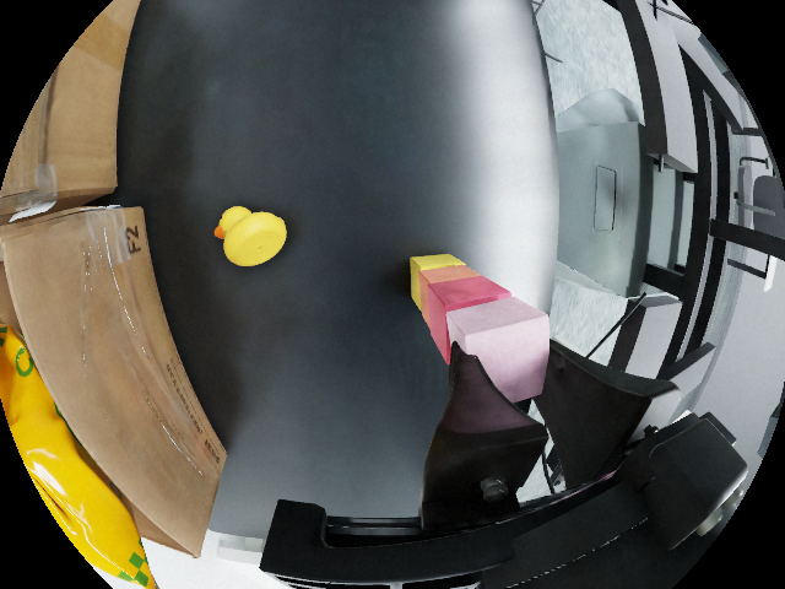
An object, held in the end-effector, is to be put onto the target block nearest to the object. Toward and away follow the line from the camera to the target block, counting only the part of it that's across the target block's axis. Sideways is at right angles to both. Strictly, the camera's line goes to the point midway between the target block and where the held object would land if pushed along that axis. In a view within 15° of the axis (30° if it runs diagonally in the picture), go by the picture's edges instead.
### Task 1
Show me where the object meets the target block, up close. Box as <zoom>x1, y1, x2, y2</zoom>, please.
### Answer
<zoom>380, 250, 540, 410</zoom>
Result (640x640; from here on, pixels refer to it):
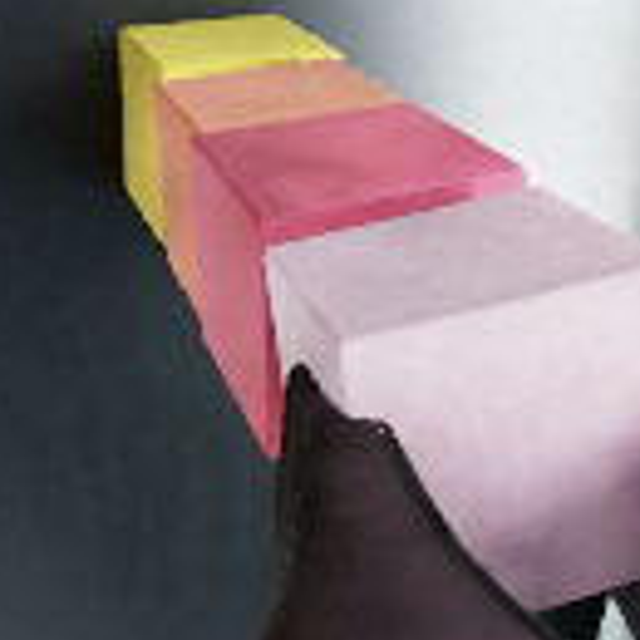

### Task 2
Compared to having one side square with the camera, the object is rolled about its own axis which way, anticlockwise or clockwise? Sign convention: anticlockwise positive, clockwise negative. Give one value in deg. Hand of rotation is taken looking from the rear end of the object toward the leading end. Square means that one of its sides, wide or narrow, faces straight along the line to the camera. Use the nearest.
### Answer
-33

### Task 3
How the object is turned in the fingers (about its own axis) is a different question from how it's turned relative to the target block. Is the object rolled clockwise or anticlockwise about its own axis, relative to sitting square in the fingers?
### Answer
anticlockwise

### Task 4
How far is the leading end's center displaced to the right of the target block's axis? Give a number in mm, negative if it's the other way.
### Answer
-0.7

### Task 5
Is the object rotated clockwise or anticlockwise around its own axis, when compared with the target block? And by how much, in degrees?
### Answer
5° anticlockwise

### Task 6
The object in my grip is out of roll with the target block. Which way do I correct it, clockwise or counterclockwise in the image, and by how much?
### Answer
Clockwise, by 5°.

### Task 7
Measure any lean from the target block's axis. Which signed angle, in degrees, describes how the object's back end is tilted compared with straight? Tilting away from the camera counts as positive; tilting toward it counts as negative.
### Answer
-11°

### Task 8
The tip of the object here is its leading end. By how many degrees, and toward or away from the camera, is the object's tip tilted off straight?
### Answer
11 degrees, away from the camera.

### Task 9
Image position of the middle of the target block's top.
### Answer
(400,319)

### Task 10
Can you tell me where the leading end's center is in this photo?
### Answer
(421,350)

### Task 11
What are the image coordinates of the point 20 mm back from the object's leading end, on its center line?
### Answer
(479,413)

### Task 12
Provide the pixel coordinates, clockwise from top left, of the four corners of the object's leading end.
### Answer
(260,245), (538,182), (557,440), (300,507)

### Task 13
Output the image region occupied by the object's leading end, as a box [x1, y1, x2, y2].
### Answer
[260, 182, 557, 507]

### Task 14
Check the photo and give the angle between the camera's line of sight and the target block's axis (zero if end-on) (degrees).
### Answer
37

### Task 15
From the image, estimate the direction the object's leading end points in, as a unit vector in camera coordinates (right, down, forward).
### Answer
[-0.01, -0.19, 0.98]

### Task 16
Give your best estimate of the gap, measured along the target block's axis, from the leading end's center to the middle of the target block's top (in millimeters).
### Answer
7.9

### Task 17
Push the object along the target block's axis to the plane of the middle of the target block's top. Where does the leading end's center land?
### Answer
(394,321)

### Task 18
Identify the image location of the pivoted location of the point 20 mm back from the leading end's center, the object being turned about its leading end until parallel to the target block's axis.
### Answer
(498,434)
